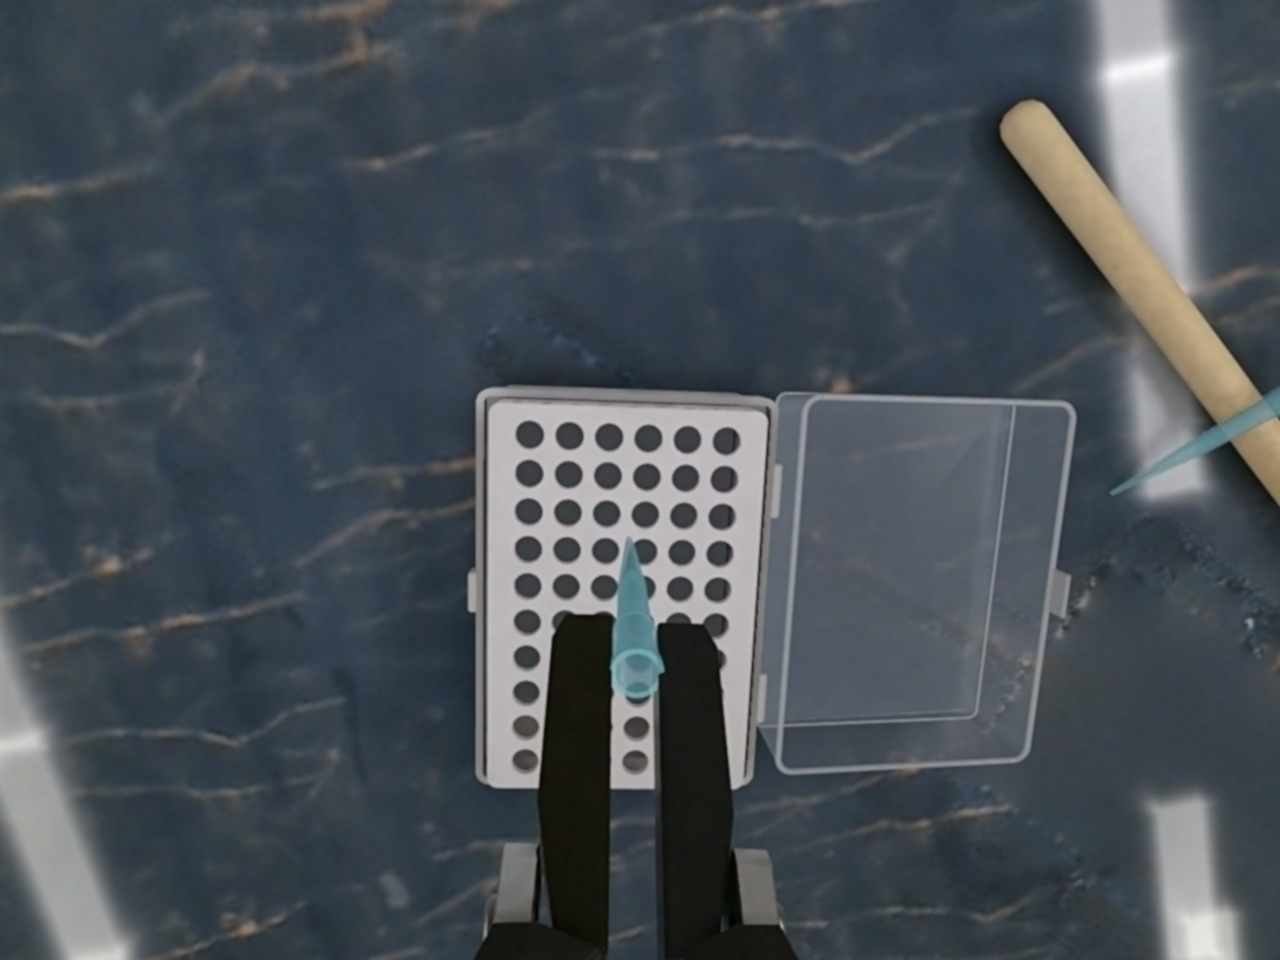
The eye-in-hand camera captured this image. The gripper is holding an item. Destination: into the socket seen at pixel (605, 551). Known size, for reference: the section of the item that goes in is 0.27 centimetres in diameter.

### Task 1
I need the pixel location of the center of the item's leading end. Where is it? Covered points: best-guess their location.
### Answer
(629, 539)
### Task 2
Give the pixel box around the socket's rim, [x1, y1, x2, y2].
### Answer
[591, 537, 619, 565]
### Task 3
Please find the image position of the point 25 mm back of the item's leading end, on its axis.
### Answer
(631, 575)
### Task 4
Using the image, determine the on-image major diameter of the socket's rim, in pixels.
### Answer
28
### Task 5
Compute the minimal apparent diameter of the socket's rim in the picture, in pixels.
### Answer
27
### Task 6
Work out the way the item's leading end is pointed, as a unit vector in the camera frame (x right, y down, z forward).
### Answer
[-0.03, -0.25, 0.97]
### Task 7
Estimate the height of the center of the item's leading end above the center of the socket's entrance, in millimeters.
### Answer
11.6
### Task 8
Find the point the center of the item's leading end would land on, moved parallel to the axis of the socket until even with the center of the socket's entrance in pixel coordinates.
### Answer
(627, 528)
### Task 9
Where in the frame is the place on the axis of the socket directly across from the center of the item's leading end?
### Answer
(605, 563)
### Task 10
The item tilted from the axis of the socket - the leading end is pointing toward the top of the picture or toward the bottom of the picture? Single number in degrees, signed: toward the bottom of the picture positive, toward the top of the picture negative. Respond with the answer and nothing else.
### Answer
-5
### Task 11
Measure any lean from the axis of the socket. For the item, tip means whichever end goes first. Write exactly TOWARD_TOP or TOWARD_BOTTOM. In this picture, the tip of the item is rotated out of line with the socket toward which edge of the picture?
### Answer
TOWARD_TOP
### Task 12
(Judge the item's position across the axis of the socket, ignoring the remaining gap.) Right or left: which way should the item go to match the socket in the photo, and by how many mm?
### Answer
Left, 6.1 mm
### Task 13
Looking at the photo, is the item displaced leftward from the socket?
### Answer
No
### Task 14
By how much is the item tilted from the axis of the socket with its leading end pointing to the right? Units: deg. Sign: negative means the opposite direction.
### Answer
1
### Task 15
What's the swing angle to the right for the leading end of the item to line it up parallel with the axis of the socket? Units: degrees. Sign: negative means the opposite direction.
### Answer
-1
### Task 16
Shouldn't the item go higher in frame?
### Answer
No
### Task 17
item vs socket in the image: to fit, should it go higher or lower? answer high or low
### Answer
low
